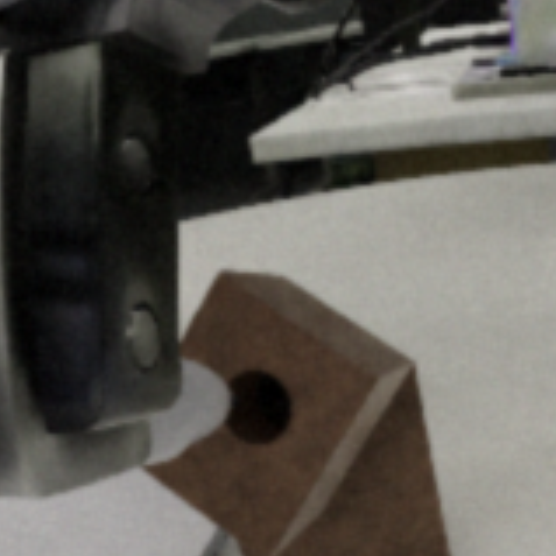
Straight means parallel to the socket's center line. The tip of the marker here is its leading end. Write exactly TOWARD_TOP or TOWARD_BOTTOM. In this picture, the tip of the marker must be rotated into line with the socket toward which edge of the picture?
TOWARD_TOP
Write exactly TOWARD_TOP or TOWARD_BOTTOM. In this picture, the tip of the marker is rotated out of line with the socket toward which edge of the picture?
TOWARD_BOTTOM
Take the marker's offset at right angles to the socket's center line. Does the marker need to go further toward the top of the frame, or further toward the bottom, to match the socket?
Further toward the bottom
